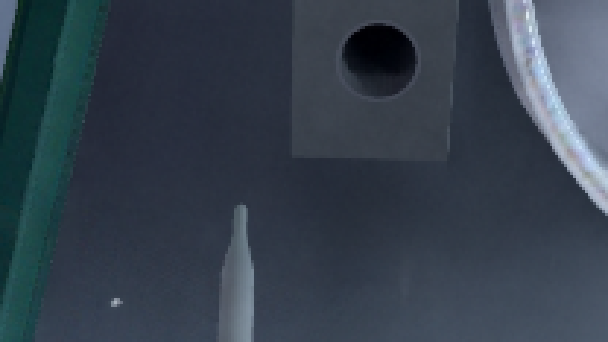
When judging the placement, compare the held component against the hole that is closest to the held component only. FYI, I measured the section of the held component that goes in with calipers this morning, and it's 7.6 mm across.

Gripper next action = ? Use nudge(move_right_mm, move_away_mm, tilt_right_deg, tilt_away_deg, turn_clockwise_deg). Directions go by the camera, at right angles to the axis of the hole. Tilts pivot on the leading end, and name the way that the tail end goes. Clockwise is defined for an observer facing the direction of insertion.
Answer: nudge(12.2, -14.2, -5, -1, 0)

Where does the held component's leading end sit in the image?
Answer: (240, 205)

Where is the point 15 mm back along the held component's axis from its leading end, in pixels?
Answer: (238, 274)

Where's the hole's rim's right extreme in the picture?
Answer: (416, 68)

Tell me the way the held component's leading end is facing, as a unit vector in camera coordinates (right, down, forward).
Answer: [0.03, -0.62, 0.78]

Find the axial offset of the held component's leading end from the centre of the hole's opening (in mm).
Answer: 11.0 mm

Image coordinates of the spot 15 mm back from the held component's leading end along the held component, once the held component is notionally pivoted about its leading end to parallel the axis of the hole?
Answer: (225, 270)

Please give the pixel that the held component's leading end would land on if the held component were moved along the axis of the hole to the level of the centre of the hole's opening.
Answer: (250, 161)

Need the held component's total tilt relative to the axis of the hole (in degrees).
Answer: 5°
